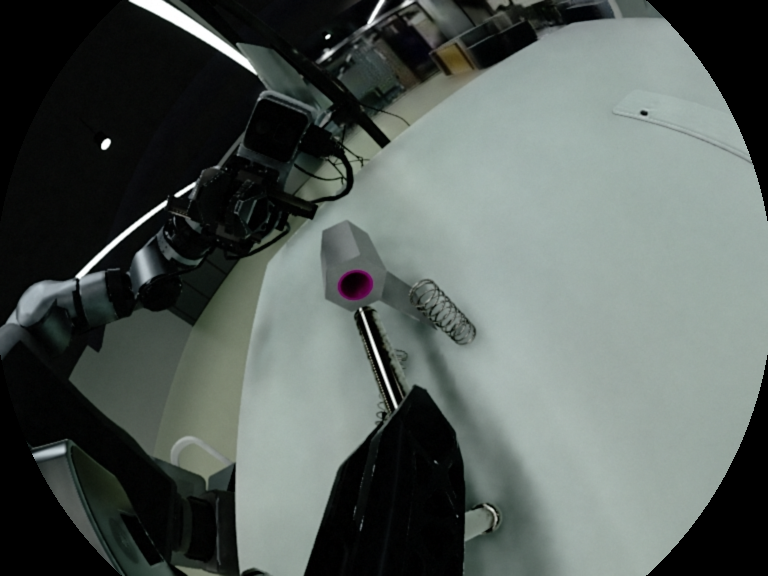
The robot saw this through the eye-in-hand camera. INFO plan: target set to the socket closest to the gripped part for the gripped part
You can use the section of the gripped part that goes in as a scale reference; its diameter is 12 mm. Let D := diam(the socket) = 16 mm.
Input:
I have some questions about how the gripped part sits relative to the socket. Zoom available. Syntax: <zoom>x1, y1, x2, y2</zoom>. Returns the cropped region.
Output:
<zoom>260, 240, 430, 410</zoom>
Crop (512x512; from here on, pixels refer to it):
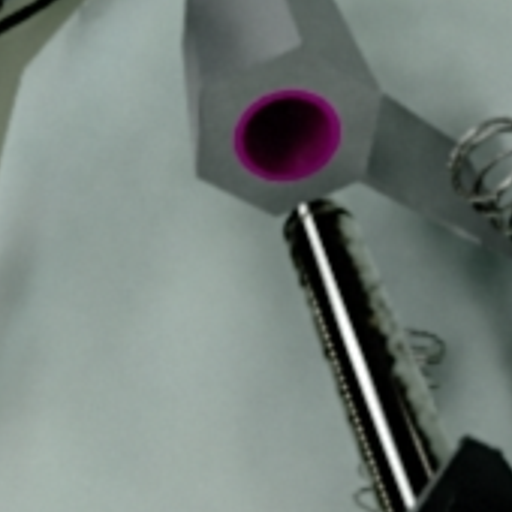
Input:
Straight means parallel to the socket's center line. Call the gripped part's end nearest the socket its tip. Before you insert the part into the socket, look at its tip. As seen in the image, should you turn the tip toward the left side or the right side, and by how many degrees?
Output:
The right side, 2.7 degrees
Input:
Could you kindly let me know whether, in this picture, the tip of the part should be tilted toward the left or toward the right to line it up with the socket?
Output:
The tip should be tilted toward the right.
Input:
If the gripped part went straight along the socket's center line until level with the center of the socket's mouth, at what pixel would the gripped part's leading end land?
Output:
[301, 171]
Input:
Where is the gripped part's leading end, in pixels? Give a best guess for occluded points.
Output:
[316, 223]
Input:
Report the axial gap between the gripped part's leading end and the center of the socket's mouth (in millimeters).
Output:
14.8 mm
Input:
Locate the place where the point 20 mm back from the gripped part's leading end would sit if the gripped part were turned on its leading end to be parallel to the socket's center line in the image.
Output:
[342, 308]
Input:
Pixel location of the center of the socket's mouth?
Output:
[287, 137]
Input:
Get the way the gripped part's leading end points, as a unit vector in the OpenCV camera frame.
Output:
[-0.31, -0.63, 0.71]
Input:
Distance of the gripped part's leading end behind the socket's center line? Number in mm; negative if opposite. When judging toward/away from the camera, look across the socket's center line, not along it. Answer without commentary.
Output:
8.0
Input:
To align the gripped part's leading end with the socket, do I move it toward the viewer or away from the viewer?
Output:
toward
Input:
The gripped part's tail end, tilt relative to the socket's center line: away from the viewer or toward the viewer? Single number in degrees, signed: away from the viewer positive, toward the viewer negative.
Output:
7.7
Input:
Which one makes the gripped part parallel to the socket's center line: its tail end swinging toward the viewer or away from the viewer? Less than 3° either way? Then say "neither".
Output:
toward
